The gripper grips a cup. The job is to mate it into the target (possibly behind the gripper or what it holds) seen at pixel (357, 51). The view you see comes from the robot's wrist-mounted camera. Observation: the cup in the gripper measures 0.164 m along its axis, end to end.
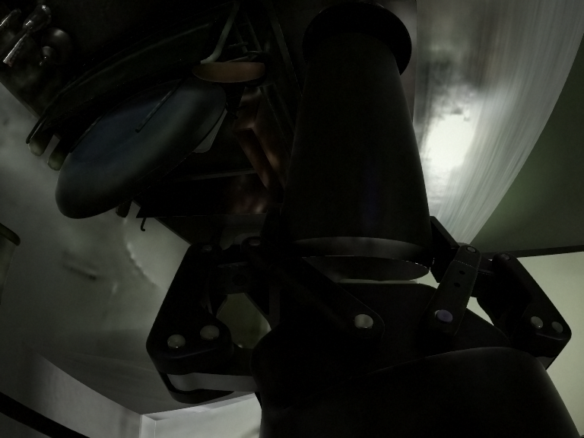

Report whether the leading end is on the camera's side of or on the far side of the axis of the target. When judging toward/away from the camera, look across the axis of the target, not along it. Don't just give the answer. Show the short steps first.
Leading end at x=352, y=68, target at x=357, y=51
Gap along the axis ≈ 4.0 mm
Pushed straight in, it lands at x=351, y=65
Its miss has a component of 14.1 px away from the camera
Scale that way ≈ 1.04 px/mm
Offset = 14.1 / 1.04 = 13.6 mm
So: far side
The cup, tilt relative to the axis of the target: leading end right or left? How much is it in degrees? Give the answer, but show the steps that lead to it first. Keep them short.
Leading end at x=352, y=68
50 mm back along its center line: x=354, y=112
If it were straight, that would be at x=355, y=107
The difference has a component of 1.5 px left
At about 1.45 px/mm, that's 1.5 / 1.45 = 1.0 mm
Its rear end leans asin(1.0 / 50) = 1° that way, so its leading end points right
So: right, 1°
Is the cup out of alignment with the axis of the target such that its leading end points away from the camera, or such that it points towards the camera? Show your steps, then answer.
Leading end at x=352, y=68
50 mm back along its center line: x=354, y=112
If it were straight, that would be at x=355, y=107
The difference has a component of 5.0 px away from the camera
At about 1.08 px/mm, that's 5.0 / 1.08 = 4.6 mm
Its rear end leans asin(4.6 / 50) = 5° that way, so its leading end points towards the camera
So: towards
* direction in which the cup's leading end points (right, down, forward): [0.09, -0.93, 0.35]
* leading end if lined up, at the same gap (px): x=357, y=53
